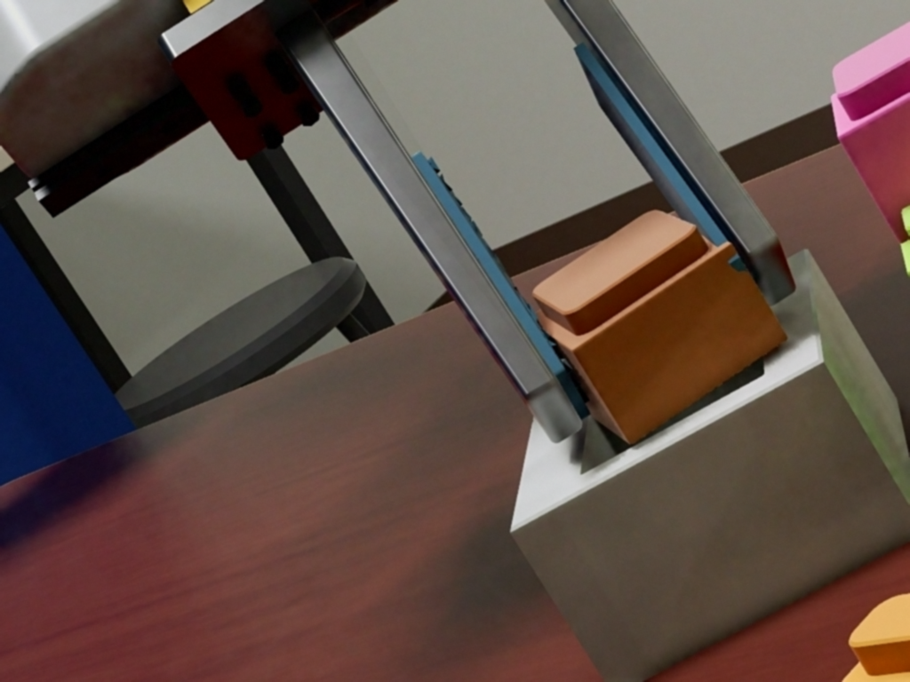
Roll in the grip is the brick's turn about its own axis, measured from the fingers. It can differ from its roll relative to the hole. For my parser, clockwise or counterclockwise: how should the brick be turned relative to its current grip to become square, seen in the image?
clockwise
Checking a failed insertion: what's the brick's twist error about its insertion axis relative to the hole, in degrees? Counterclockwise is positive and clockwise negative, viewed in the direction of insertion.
19°
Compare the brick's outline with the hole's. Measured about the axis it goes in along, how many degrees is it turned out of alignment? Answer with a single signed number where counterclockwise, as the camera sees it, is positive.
+19 degrees
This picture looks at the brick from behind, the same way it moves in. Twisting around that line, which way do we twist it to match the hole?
Clockwise.
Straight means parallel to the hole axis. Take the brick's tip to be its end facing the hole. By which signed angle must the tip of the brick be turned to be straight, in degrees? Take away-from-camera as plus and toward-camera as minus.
-4°
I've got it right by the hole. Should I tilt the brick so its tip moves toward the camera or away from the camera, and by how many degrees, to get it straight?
Tip toward the camera, 4°
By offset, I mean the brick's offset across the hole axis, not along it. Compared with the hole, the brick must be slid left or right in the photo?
Left
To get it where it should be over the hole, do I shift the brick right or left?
left
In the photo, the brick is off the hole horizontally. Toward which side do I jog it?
The left side
